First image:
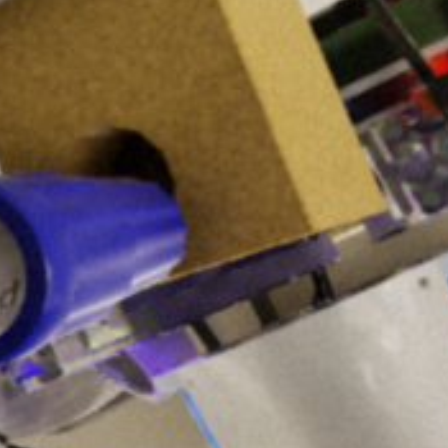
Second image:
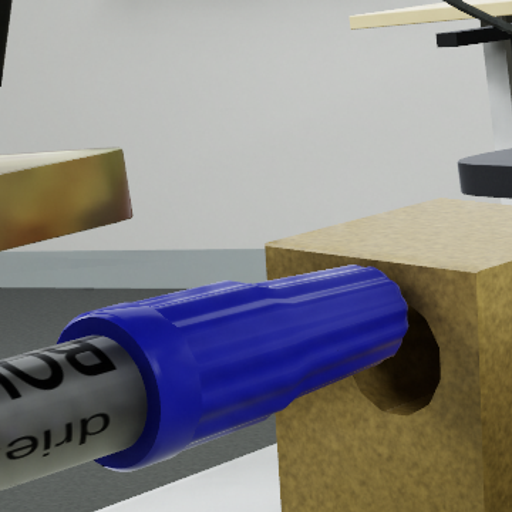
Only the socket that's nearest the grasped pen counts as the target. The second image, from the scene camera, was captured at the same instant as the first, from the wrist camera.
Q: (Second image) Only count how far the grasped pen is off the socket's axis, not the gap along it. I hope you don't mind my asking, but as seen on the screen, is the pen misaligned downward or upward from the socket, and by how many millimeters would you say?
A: Upward, 6.5 mm
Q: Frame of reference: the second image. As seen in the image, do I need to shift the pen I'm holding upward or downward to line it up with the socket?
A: downward
